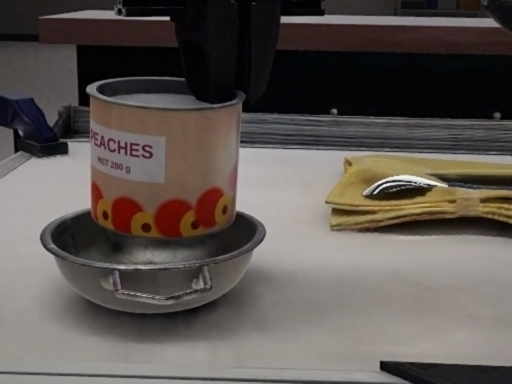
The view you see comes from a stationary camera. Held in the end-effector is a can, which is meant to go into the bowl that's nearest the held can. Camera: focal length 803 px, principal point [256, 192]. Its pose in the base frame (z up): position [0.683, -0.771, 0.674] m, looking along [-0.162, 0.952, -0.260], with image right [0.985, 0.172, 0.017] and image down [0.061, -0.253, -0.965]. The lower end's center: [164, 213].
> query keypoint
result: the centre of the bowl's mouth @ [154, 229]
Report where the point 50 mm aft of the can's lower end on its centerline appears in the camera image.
[167, 103]
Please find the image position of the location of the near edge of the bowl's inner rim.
[154, 265]
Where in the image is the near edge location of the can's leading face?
[164, 240]
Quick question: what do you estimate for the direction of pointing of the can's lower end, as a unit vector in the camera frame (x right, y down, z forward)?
[-0.06, 0.95, 0.32]
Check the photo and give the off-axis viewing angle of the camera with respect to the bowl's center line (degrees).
72°
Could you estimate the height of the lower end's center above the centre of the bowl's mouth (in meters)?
0.0064 m
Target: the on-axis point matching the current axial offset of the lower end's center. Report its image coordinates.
[154, 215]
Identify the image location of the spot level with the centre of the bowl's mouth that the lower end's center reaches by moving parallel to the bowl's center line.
[164, 227]
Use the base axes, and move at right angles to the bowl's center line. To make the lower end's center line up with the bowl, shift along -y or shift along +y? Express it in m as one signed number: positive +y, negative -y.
-0.0043
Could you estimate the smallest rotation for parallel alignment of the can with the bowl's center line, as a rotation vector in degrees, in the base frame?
[-3, -3, 0]
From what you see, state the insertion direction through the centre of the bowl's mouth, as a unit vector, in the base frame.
[0.00, 0.00, -1.00]
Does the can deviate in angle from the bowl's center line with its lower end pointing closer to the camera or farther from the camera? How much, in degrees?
farther, 4°
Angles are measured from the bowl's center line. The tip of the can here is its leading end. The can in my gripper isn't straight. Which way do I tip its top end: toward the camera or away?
Away from the camera.
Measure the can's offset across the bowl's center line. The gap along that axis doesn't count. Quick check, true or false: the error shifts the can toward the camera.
False
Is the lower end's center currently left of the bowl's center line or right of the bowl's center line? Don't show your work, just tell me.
right
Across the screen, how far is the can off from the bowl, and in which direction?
4.1 mm to the right
